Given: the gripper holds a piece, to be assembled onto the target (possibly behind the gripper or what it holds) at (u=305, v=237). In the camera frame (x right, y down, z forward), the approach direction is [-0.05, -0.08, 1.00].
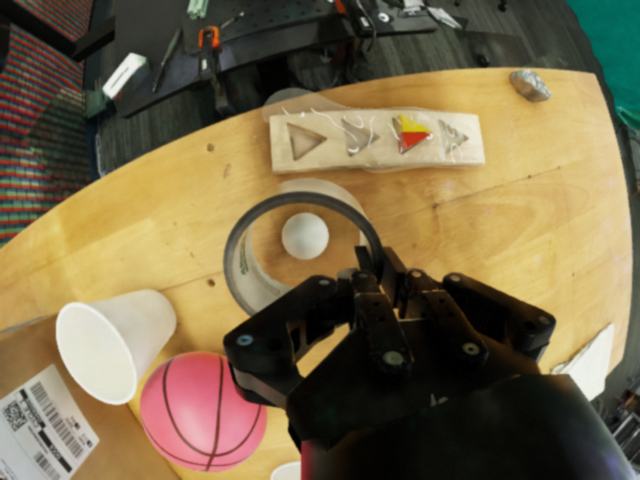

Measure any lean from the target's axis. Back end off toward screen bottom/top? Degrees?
Toward screen bottom, 15.9°

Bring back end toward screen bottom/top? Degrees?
Toward screen top, 15.9°

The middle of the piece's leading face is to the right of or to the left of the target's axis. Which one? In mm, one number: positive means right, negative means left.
-0.2

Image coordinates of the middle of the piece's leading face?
(304, 240)

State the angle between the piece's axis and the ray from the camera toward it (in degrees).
20.8

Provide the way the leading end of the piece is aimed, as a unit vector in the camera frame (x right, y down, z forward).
[0.00, -0.35, 0.94]

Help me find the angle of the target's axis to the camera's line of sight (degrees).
4.1

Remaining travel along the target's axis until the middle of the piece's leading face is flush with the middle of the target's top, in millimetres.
Can't tell exactly from nearly end-on: about 18 to 41 mm. A side view would settle it.

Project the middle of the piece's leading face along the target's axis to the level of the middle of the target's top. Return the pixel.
(304, 238)

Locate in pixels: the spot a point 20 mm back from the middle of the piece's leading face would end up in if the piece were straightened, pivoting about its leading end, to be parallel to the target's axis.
(304, 242)

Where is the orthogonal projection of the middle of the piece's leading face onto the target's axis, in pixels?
(305, 239)

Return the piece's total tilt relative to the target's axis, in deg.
16.2
